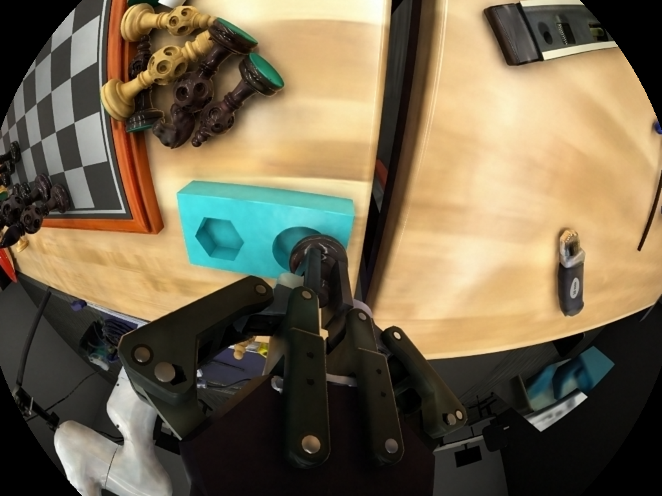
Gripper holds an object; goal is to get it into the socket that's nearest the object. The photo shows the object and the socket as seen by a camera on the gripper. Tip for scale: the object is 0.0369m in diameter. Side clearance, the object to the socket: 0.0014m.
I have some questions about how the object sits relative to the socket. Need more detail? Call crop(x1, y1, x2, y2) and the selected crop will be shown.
crop(230, 190, 380, 340)
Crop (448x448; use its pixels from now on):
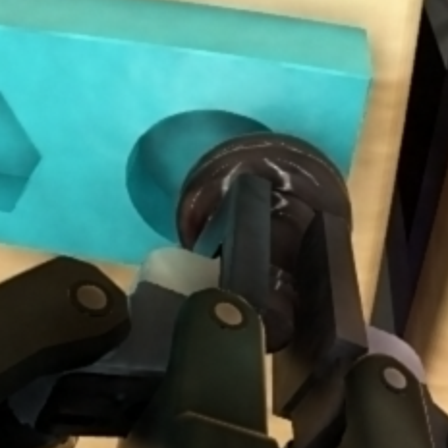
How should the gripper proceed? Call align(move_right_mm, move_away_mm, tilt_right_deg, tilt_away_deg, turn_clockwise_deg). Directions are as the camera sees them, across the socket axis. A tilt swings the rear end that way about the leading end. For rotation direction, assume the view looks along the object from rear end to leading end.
align(-11.8, 2.5, -2, 3, 0)
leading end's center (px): (264, 203)
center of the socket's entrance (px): (212, 186)
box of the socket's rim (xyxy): [125, 109, 299, 252]
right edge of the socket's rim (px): (301, 199)
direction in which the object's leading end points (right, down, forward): [-0.03, -0.54, 0.84]
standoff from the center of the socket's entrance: 6.8 mm
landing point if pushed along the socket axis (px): (266, 184)
